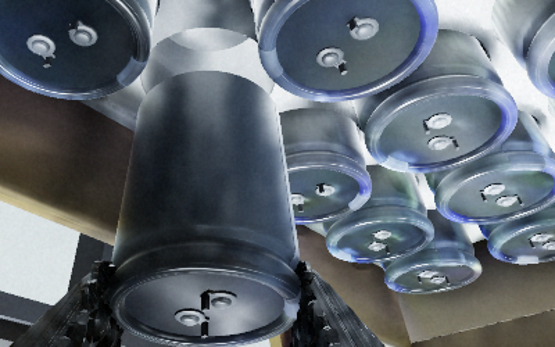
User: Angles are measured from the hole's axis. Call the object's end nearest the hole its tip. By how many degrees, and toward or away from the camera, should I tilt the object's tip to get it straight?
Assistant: 4 degrees, toward the camera.
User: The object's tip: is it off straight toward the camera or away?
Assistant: Away, by 4°.
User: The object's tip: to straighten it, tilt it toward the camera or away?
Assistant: Toward, by 4°.
